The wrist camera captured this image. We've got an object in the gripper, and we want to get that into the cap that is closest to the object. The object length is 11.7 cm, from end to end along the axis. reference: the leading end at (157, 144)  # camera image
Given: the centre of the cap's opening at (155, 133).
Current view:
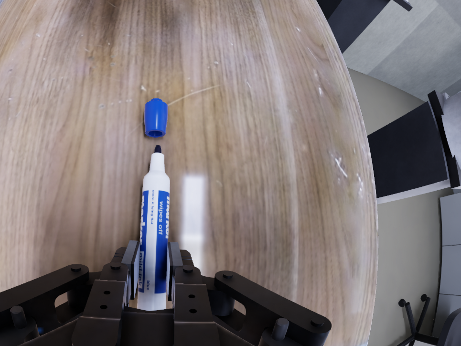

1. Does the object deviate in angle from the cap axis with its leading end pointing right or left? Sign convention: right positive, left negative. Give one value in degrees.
1.4
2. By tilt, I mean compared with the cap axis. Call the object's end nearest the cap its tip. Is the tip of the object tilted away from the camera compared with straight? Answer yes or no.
yes
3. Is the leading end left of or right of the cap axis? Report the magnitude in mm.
1.8 mm right
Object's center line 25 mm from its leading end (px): (155, 177)
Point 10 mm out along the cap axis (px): (155, 146)
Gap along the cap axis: 9.5 mm
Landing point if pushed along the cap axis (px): (157, 131)
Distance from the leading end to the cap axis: 3.9 mm
